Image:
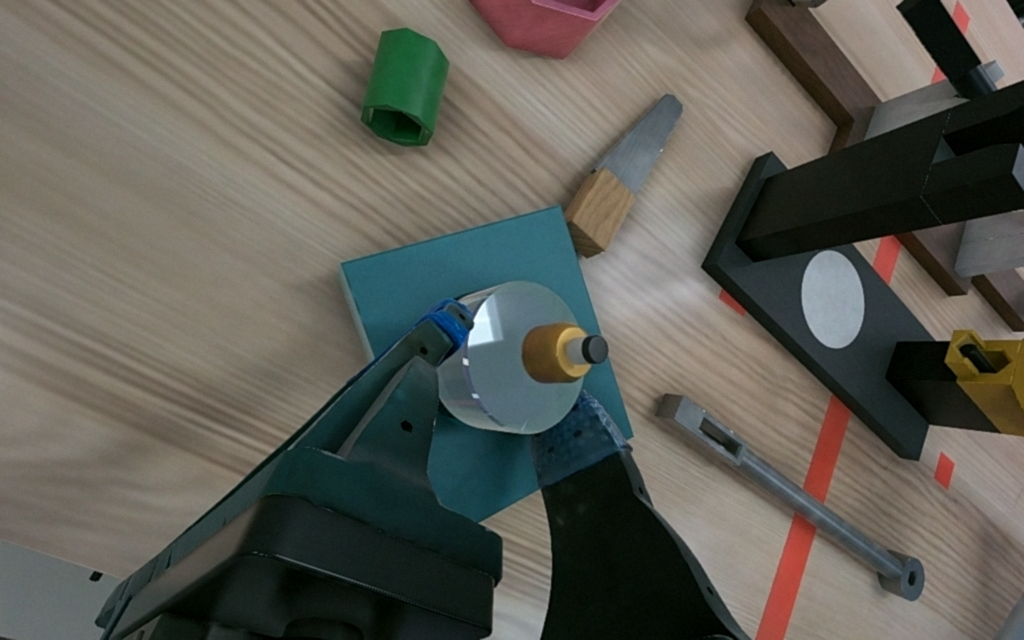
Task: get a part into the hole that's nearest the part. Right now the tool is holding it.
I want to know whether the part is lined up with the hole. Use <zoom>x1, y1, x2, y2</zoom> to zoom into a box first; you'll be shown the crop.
<zoom>330, 210, 640, 520</zoom>
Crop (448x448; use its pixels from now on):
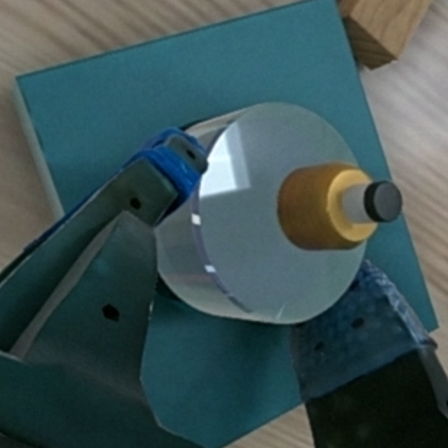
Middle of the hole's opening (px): [222, 215]
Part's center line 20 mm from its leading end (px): [285, 210]
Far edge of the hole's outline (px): [309, 220]
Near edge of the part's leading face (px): [141, 208]
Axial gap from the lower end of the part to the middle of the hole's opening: 5.4 mm
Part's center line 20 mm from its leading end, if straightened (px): [267, 218]
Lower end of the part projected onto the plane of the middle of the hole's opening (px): [223, 215]
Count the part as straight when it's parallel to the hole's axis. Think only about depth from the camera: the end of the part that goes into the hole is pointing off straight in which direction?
Toward the camera
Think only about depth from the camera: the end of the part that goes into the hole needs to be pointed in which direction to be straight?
Away from the camera
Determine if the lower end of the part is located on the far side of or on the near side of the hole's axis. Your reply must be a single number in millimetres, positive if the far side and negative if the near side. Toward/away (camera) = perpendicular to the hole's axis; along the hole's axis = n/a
0.1
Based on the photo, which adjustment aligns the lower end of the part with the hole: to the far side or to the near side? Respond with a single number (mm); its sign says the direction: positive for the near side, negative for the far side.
0.1
